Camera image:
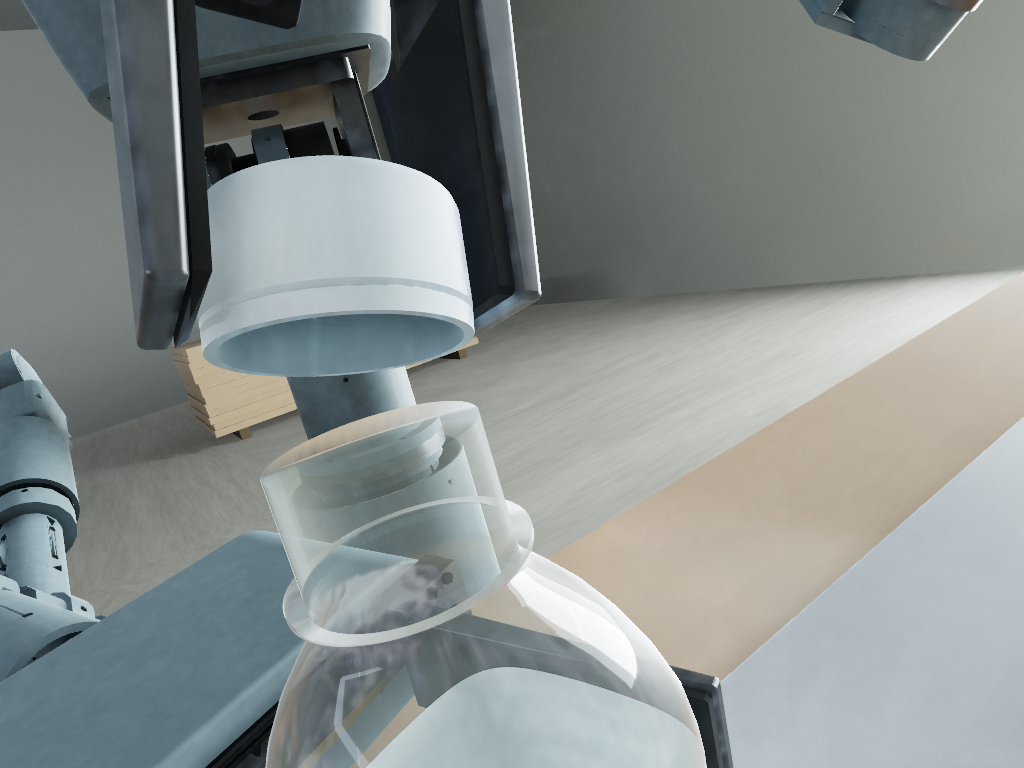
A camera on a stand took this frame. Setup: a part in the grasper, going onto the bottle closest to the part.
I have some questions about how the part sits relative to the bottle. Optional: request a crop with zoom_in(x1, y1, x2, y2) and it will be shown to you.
zoom_in(120, 90, 650, 620)
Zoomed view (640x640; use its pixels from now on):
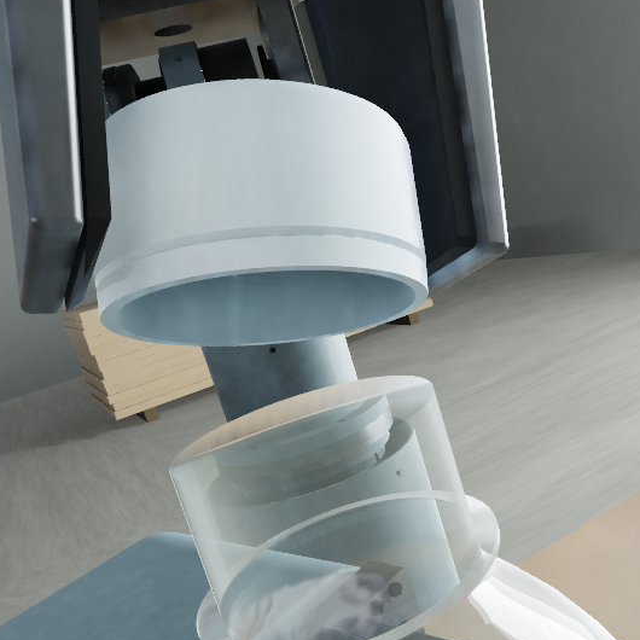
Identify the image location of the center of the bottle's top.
(305, 422)
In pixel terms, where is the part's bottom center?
(273, 312)
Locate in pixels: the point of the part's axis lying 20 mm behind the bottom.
(257, 155)
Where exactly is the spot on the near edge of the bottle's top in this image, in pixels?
(317, 460)
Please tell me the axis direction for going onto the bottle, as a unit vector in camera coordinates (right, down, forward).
[0.25, 0.94, 0.23]
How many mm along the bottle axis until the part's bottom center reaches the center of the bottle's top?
14.1 mm
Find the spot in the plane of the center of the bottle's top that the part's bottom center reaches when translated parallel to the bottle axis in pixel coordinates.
(308, 421)
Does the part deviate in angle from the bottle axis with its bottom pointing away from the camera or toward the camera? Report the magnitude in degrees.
toward, 20 degrees
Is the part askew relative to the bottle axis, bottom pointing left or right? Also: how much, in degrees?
left, 12 degrees
